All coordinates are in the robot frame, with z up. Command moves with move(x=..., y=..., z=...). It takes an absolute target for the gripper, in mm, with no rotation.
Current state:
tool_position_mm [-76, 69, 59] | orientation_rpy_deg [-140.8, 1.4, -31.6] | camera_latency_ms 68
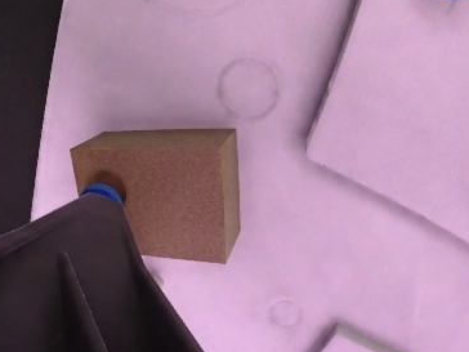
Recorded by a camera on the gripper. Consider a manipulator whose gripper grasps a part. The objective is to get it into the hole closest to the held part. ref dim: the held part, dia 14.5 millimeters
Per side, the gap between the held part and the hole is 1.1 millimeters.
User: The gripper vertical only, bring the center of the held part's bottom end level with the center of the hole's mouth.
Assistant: move(x=-76, y=69, z=44)
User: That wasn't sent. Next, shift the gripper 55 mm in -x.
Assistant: move(x=-131, y=69, z=59)
